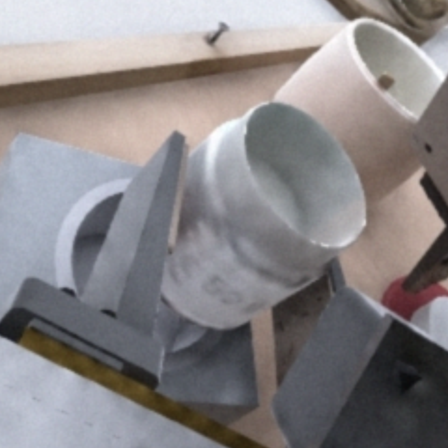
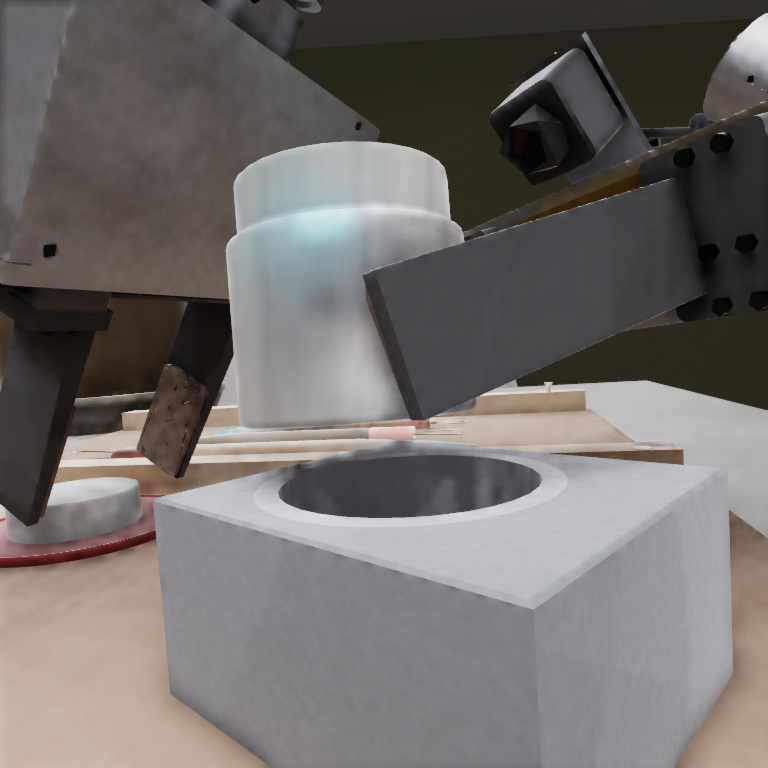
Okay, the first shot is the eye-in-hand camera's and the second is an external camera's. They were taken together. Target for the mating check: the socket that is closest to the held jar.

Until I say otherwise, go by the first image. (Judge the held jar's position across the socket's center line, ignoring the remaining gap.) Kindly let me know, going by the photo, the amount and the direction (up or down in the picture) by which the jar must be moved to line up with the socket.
Up, 7.7 mm
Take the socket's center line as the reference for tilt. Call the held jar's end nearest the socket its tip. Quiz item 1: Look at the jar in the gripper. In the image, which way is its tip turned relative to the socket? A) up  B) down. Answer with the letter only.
A
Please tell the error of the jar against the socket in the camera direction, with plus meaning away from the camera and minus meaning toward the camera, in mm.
+9.0 mm
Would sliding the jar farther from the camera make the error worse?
Yes
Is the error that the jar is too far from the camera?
Yes
